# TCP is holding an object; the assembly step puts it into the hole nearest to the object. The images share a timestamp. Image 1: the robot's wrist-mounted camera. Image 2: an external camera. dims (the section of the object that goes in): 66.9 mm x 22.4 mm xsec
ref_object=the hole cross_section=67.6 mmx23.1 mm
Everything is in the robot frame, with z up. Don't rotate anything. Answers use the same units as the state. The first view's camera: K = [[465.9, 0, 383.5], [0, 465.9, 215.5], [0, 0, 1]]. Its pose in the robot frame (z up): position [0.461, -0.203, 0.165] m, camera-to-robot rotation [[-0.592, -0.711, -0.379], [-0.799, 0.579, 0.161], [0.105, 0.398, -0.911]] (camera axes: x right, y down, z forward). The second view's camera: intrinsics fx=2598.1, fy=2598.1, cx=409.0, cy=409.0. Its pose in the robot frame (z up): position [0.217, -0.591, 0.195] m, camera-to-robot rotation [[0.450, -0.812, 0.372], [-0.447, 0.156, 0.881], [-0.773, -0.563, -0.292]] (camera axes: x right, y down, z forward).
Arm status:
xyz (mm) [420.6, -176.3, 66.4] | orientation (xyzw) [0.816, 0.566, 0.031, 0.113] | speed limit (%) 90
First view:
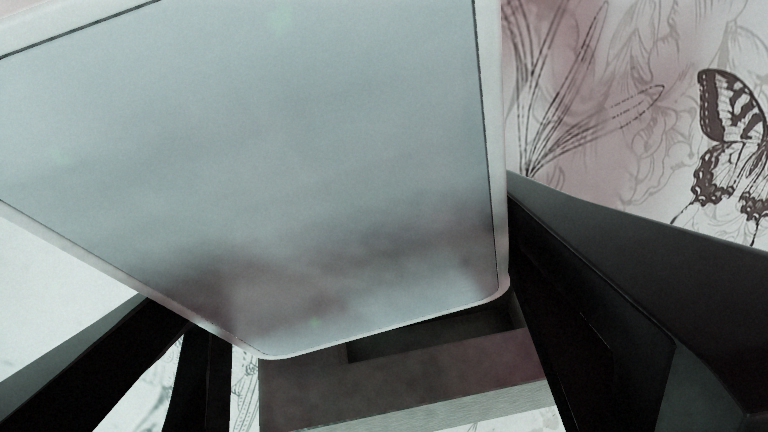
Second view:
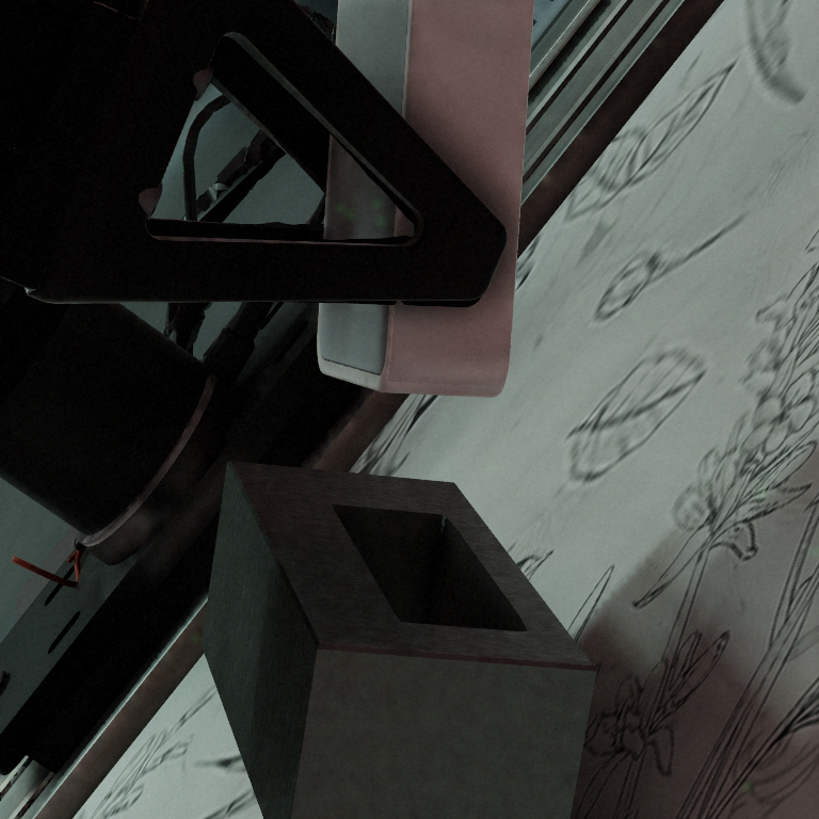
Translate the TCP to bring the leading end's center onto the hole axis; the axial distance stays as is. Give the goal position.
[414.1, -193.1, 62.1]
